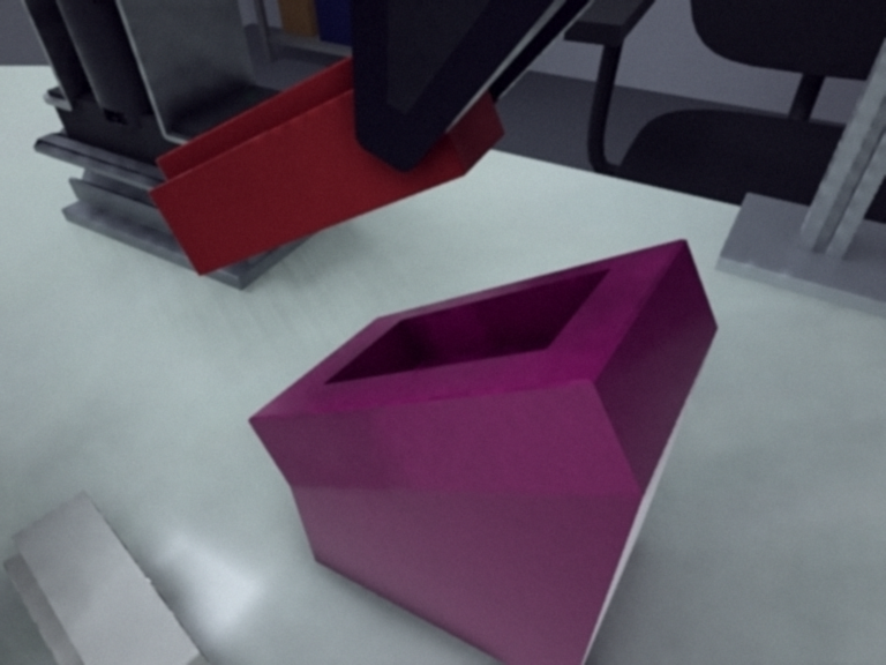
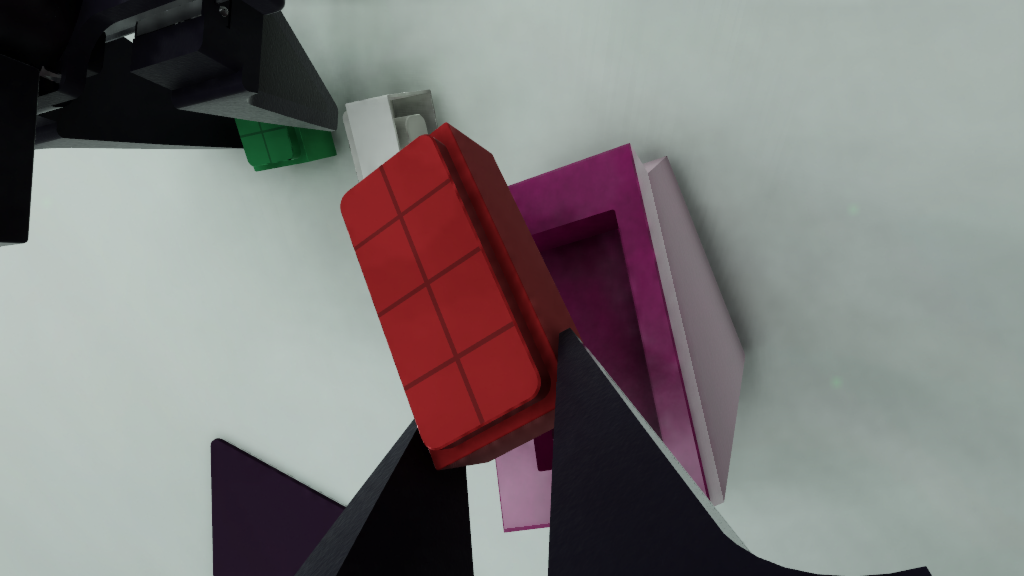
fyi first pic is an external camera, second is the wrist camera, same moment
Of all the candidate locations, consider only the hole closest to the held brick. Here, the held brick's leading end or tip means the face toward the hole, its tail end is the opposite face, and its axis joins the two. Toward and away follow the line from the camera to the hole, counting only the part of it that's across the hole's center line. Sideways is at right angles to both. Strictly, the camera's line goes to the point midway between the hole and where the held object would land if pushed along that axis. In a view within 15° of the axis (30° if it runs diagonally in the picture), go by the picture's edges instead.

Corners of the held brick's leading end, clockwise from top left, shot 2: (392, 223), (491, 152), (610, 398), (485, 463)
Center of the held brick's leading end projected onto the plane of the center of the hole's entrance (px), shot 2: (548, 330)
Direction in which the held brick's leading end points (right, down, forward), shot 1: [0.40, 0.84, 0.36]
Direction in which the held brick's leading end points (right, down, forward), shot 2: [0.46, 0.16, 0.87]
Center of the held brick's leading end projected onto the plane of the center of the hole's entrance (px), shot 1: (425, 350)
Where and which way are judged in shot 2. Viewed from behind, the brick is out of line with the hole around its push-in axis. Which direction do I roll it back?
Clockwise
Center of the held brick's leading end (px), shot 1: (350, 206)
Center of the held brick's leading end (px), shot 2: (488, 300)
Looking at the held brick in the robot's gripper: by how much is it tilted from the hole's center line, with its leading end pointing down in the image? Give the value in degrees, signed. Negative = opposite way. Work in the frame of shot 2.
-5.1
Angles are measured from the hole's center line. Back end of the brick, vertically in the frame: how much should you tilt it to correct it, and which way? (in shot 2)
5.1°, up
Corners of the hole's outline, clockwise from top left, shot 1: (322, 384), (401, 319), (612, 267), (546, 349)
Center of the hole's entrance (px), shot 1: (456, 330)
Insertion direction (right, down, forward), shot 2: [0.43, 0.25, 0.87]
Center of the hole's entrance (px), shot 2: (577, 336)
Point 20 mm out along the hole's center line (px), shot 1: (417, 252)
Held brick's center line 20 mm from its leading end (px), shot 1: (304, 112)
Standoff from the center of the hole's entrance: 3.54 cm
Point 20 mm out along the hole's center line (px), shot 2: (549, 322)
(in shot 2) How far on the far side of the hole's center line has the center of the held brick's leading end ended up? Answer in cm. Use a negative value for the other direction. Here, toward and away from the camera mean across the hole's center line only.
0.85
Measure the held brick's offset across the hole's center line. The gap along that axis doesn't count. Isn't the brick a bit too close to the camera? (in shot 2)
No
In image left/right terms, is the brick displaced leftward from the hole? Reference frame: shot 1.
Yes
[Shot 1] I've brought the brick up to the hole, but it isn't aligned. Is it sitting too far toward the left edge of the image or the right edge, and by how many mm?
The left edge, 8.2 mm
